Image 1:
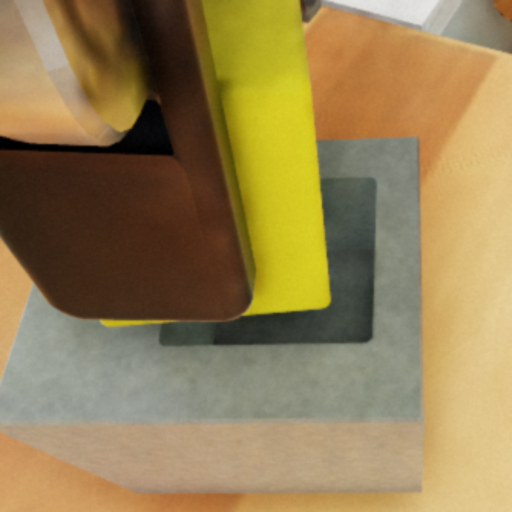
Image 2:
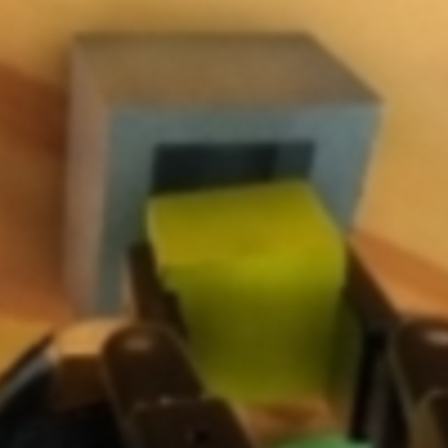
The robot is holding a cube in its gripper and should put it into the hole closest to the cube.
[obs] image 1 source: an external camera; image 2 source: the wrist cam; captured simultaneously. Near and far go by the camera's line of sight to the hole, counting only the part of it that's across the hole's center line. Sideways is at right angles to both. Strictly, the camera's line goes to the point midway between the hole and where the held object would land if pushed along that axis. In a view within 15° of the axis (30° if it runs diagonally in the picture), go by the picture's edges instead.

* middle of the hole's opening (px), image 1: (274, 255)
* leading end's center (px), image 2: (227, 258)
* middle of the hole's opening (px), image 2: (224, 218)
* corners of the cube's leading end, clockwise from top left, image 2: (146, 195), (305, 176), (302, 316), (157, 332)
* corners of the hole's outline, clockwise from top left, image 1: (191, 182), (376, 176), (372, 342), (157, 346)

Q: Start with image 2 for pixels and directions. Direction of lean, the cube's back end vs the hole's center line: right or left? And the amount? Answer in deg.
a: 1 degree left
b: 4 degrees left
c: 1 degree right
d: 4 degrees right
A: b
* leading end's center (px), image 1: (221, 243)

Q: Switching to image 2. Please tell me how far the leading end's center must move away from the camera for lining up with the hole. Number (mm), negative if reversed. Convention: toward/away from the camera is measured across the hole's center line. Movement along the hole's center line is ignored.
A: -5.9

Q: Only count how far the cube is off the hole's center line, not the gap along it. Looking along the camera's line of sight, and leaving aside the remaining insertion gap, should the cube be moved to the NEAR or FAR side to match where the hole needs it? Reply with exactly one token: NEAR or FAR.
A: NEAR
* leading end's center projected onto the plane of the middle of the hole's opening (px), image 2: (222, 248)
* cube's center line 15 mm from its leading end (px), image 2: (240, 294)
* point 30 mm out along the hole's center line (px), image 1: (193, 52)
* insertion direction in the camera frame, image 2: [-0.14, -0.61, 0.78]
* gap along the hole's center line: 3.7 mm
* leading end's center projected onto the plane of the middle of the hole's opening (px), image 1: (230, 259)

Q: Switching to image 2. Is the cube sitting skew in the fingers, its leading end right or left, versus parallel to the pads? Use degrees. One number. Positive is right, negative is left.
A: 0

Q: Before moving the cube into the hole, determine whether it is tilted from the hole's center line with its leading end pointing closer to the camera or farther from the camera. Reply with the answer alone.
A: farther

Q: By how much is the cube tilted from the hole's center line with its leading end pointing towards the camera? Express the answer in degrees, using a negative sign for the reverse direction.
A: -8

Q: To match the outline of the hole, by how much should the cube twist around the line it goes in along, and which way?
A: Clockwise, 9°.
